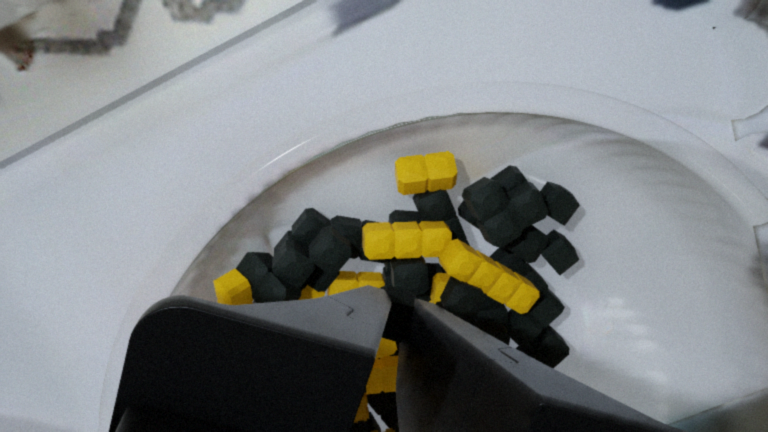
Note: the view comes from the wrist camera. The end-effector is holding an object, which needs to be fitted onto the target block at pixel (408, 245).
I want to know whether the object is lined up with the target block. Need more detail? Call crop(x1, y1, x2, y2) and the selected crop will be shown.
crop(230, 142, 520, 432)
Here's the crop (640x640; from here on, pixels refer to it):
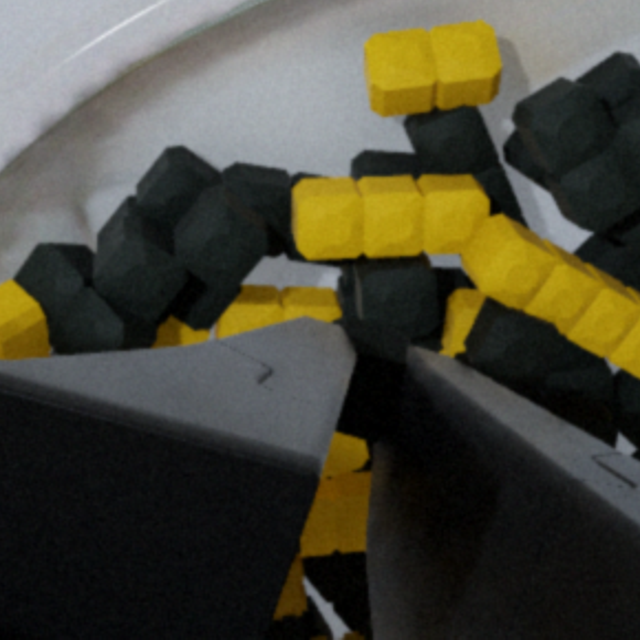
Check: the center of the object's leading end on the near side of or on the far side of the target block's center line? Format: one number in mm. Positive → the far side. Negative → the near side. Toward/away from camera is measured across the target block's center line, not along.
-2.7
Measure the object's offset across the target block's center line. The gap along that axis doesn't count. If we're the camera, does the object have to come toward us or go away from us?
away from us
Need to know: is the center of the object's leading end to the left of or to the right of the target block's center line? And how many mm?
7.5 mm left
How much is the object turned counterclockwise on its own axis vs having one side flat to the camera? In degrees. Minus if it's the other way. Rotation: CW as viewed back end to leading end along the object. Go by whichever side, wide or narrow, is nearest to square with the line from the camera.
-17
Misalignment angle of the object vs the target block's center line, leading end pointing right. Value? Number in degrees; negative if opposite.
8
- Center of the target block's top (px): (394, 228)
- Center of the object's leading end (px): (361, 362)
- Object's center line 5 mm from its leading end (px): (361, 388)
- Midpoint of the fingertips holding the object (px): (371, 374)
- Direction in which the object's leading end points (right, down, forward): [0.02, -0.37, 0.93]
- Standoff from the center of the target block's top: 34.6 mm
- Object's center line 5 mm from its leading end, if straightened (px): (368, 385)
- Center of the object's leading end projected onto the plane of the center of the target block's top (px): (321, 229)
